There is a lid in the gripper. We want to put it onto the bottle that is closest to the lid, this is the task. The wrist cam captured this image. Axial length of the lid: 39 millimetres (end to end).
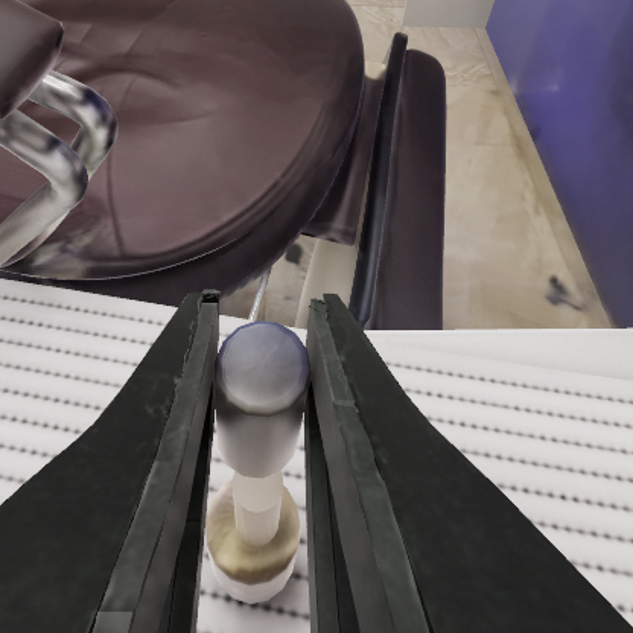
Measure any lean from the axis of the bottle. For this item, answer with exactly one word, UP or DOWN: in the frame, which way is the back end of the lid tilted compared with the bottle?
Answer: DOWN

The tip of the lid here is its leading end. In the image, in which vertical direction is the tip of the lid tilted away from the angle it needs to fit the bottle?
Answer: Up
